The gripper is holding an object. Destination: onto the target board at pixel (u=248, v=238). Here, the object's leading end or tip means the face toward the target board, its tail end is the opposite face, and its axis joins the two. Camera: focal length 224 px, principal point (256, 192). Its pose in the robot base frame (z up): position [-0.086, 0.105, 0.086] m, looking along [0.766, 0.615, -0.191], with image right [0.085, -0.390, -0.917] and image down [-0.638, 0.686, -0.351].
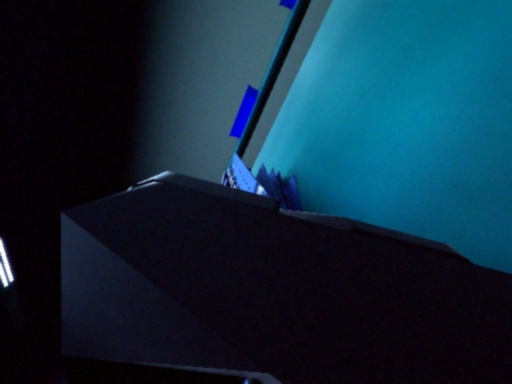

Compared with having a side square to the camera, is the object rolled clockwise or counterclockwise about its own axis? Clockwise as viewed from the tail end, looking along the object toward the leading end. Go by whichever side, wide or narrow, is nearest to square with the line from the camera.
Clockwise
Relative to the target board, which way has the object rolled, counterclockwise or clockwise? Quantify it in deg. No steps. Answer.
Counterclockwise, 5°
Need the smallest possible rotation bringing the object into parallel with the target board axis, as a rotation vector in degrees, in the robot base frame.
[6, 9, 0]
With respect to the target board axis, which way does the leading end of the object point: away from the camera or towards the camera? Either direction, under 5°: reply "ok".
ok
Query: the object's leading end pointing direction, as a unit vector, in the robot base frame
[0.15, -0.10, -0.98]
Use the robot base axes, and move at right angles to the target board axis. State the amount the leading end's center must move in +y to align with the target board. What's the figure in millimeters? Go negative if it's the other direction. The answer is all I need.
+3.0
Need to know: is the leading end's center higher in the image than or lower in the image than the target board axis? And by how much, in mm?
Higher, 10.3 mm
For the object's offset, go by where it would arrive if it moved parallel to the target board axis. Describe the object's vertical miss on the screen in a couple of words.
Too far up
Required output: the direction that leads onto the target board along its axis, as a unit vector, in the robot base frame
[0.00, 0.00, -1.00]
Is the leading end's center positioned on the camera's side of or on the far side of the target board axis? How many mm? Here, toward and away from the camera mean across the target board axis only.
Can't tell exactly from this view: somewhere between 7.0 mm to the camera's side and 10.0 mm to the far side. A closer look or another angle would help.
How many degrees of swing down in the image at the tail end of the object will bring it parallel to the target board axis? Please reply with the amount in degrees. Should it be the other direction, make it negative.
-10
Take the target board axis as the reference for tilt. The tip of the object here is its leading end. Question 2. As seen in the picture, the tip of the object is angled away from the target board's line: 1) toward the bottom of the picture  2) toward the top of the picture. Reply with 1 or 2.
2
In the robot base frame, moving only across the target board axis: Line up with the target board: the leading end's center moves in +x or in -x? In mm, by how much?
-x, 11.0 mm
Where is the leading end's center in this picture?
(233, 220)
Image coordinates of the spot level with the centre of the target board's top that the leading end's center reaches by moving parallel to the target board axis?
(251, 226)
